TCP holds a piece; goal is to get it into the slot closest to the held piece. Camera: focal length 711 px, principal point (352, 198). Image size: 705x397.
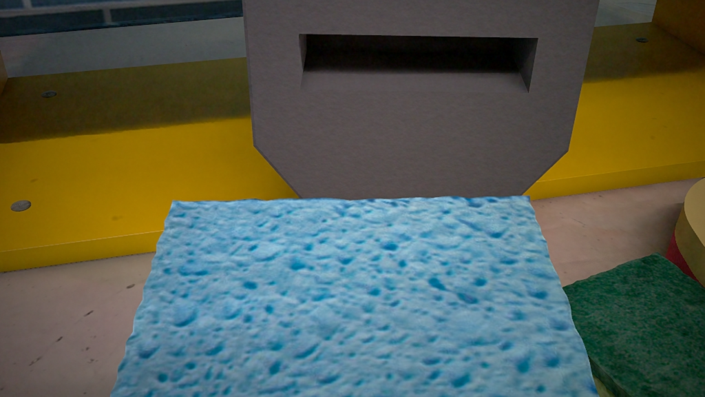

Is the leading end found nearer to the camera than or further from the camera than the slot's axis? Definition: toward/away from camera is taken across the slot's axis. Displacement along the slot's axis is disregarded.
Nearer
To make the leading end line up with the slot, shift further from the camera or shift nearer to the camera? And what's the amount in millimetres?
Further, 11.3 mm
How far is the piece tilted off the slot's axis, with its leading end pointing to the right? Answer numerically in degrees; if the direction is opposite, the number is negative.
-1
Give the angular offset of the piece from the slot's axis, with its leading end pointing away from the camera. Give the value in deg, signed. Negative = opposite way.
-3
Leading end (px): (350, 221)
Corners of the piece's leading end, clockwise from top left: (171, 198), (528, 192), (520, 243), (181, 249)
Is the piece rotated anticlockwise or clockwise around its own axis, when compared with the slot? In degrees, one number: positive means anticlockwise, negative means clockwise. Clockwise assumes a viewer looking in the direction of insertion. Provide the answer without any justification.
1
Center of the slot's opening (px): (416, 64)
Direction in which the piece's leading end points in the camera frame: [-0.01, -0.60, 0.80]
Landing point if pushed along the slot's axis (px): (356, 37)
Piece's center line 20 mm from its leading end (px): (351, 286)
